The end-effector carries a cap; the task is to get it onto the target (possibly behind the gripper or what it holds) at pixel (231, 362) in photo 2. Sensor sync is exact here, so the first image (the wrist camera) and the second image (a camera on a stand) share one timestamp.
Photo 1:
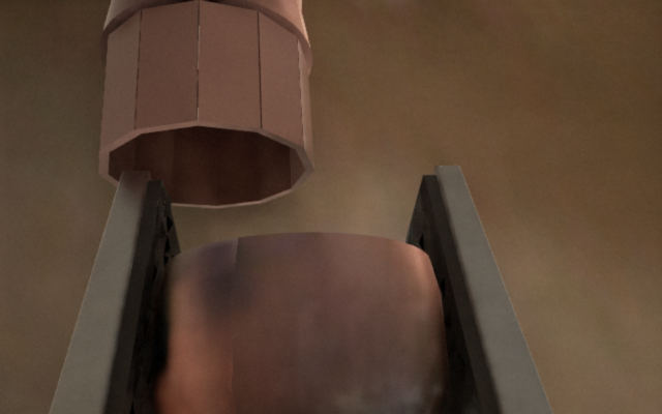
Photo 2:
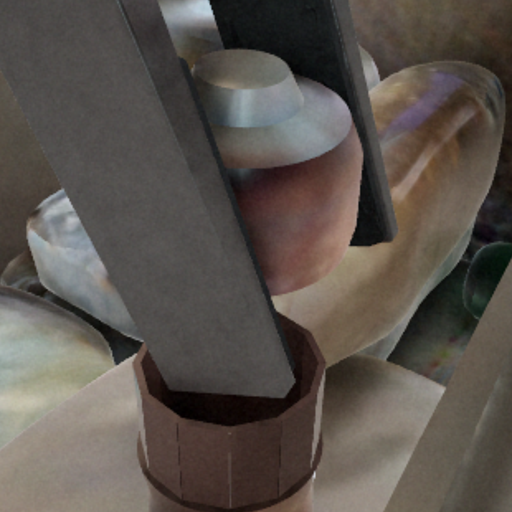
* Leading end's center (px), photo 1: (299, 271)
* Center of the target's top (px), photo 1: (209, 172)
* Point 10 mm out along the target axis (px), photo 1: (209, 230)
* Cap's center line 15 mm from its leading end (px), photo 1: (301, 377)
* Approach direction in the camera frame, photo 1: [-0.07, -0.94, 0.34]
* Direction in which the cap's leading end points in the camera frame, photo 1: [-0.04, -0.94, 0.34]
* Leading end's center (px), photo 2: (243, 231)
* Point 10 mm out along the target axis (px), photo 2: (231, 319)
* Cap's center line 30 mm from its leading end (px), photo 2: (242, 71)
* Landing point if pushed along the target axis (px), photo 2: (242, 312)
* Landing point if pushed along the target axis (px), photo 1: (293, 156)
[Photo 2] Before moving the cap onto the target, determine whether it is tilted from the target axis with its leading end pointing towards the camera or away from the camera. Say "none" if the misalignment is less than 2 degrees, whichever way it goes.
none
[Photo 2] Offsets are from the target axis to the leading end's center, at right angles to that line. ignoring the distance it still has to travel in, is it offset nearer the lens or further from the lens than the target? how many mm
further from the lens, 14.5 mm
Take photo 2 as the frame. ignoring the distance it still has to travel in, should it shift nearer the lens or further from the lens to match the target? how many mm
nearer the lens, 14.5 mm
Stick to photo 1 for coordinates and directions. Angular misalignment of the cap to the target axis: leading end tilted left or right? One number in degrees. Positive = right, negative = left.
1.4
